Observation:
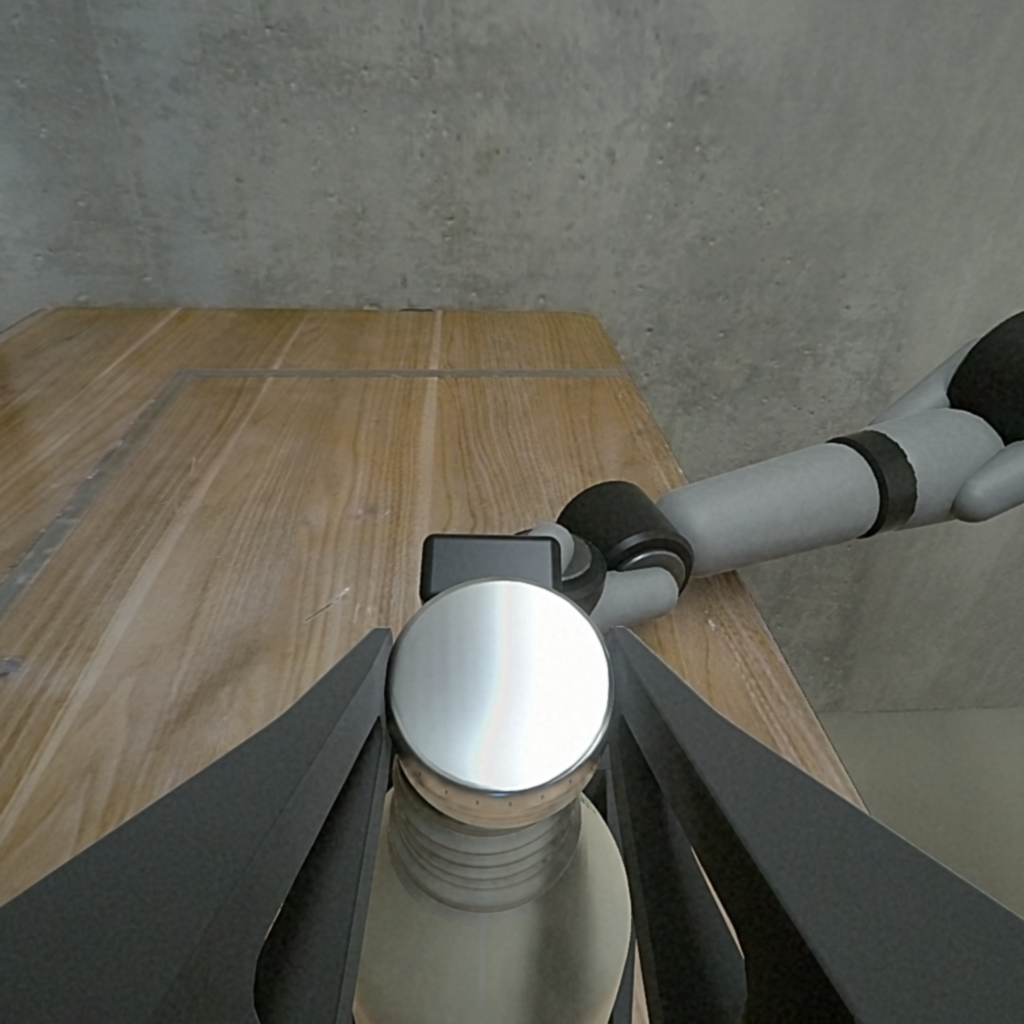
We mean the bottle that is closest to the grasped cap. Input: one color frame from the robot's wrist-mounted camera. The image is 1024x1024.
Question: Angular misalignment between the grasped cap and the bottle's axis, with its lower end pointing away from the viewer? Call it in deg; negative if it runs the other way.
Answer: 19.4

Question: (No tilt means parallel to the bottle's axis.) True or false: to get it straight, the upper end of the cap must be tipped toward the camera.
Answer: False

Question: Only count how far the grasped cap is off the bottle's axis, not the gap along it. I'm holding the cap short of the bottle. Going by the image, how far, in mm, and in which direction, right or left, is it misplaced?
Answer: 2.2 mm, right

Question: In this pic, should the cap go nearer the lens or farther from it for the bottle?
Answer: Nearer
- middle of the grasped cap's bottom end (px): (500, 712)
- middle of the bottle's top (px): (487, 742)
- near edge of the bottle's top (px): (484, 829)
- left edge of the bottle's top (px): (396, 741)
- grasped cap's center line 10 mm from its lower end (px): (500, 690)
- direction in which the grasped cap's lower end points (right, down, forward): [-0.02, 0.60, 0.80]
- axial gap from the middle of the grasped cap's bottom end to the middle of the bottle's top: 7.4 mm
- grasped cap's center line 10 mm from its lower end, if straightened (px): (501, 673)
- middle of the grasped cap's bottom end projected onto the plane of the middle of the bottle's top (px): (499, 738)
